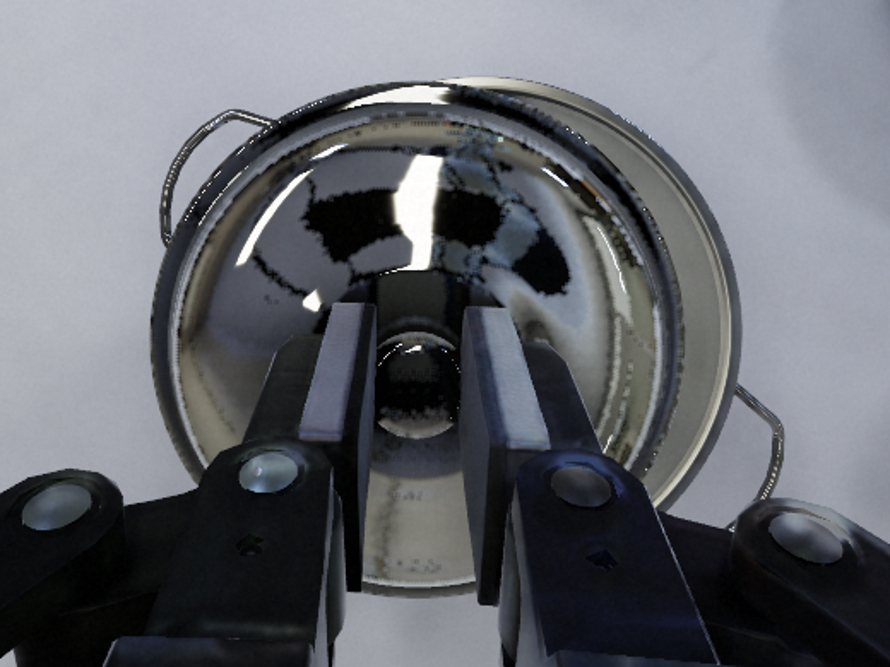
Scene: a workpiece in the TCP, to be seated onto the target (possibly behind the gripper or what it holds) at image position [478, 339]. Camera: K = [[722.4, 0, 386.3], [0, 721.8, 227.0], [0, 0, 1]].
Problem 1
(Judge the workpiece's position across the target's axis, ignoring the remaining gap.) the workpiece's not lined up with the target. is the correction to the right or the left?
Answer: to the right
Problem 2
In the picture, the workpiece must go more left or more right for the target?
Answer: More right
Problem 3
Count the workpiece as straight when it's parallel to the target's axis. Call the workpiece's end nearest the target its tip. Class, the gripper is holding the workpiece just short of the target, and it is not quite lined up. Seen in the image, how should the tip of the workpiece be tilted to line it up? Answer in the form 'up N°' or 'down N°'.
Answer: down 3.4°
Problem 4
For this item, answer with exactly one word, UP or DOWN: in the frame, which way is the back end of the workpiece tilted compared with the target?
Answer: DOWN
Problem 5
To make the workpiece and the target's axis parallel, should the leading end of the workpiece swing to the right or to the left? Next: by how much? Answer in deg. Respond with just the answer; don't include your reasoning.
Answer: Right, 0.2°
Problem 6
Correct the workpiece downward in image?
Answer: No
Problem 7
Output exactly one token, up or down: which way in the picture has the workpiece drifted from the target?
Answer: down
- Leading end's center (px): (414, 352)
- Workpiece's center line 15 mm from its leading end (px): (415, 381)
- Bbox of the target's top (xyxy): [221, 77, 741, 588]
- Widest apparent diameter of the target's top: 524 px
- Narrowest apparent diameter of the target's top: 510 px
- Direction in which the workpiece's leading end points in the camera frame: [0.03, -0.14, 0.99]
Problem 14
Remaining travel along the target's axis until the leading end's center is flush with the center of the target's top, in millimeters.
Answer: Can't tell exactly from nearly end-on: roughly 2 to 16 mm. A side view would help.
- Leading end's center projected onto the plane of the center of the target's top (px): (414, 345)
